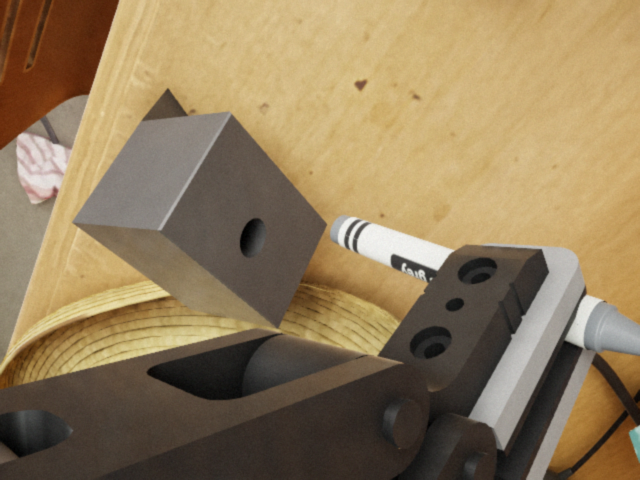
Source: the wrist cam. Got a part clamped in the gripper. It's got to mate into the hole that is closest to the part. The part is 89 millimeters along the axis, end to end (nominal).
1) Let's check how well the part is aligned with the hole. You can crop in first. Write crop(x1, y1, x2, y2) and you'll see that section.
crop(180, 50, 480, 350)
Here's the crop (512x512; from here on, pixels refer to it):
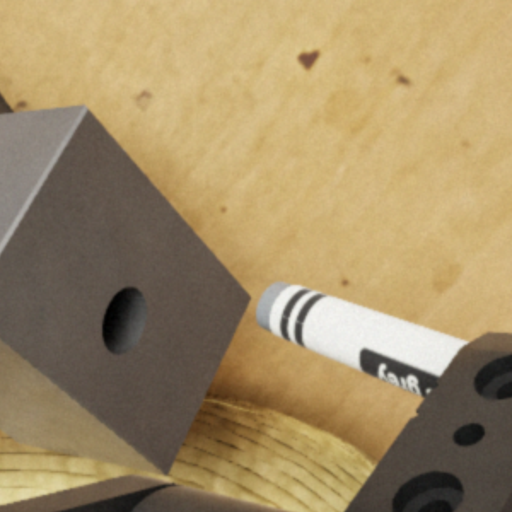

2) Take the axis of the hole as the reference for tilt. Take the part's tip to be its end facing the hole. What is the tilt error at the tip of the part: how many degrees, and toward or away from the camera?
17° away from the camera

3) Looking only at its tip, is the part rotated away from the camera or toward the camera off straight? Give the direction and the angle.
Away from the camera, 17°

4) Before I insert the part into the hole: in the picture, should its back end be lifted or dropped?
Lifted

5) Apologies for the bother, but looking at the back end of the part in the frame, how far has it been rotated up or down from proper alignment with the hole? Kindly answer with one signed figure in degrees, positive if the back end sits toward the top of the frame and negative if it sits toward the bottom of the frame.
-10°

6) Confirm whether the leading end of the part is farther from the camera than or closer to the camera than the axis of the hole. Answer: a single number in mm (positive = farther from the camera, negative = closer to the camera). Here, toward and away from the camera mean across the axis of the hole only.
5
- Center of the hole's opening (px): [124, 320]
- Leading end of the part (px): [271, 304]
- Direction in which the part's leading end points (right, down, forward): [-0.53, -0.22, 0.82]
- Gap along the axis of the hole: 27 mm
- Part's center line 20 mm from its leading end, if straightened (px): [378, 311]
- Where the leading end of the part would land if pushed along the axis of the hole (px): [148, 296]
